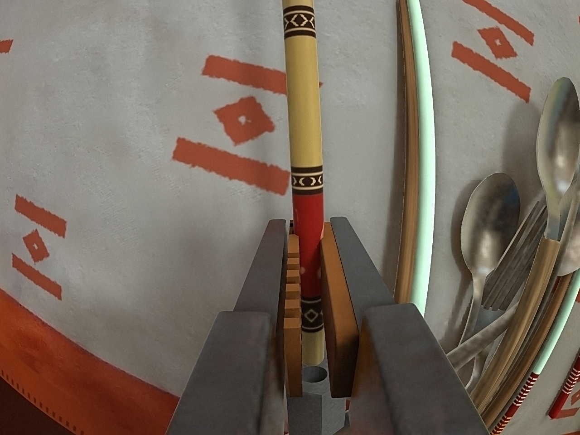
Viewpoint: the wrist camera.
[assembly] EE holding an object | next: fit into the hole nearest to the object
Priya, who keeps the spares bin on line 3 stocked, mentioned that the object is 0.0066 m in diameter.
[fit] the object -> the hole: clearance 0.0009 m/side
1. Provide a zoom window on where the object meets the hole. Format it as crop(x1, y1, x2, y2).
crop(220, 240, 400, 420)
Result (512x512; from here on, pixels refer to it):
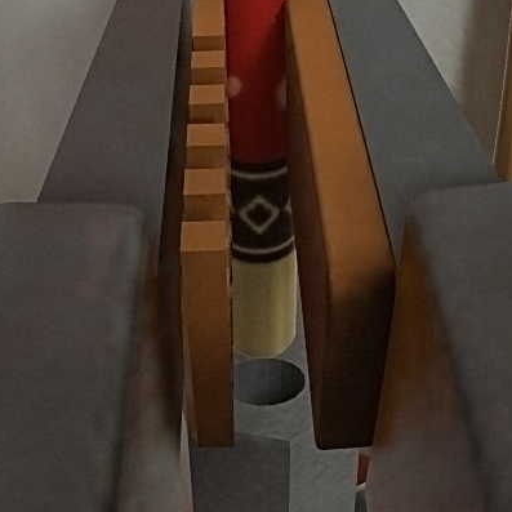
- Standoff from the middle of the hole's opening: 0.78 cm
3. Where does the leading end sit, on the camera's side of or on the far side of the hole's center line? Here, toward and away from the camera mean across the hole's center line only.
Camera's side
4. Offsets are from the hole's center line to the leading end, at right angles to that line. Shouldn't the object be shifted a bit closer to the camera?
No
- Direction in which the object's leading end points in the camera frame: [0.05, 0.95, 0.30]
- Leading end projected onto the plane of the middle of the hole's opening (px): (261, 399)
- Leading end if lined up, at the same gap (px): (263, 320)
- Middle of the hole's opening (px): (264, 381)
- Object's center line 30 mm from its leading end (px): (255, 64)
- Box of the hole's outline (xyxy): [223, 358, 305, 405]
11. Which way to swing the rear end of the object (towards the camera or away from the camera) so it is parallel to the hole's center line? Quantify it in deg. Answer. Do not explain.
Away, 11°
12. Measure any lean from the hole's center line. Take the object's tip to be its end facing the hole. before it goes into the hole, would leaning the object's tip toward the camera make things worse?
no
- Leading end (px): (260, 338)
